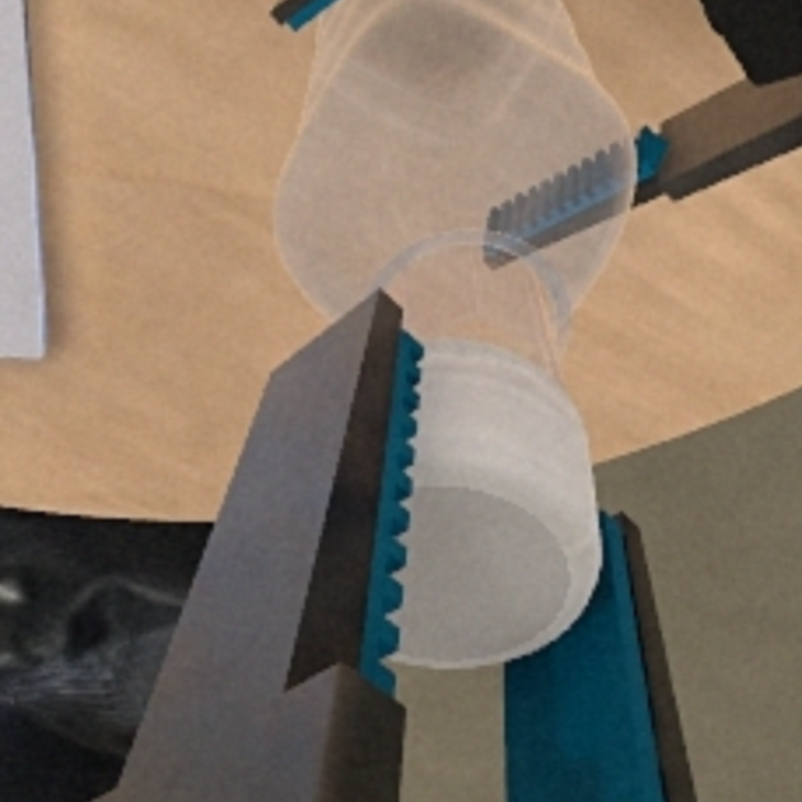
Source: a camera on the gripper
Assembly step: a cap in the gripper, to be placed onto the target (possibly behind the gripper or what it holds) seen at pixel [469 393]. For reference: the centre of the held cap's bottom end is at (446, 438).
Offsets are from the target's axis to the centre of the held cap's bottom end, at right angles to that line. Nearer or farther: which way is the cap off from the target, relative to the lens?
Nearer
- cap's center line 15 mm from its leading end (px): (442, 530)
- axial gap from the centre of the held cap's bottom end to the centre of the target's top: 18.4 mm
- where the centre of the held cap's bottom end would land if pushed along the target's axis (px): (441, 350)
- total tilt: 4°
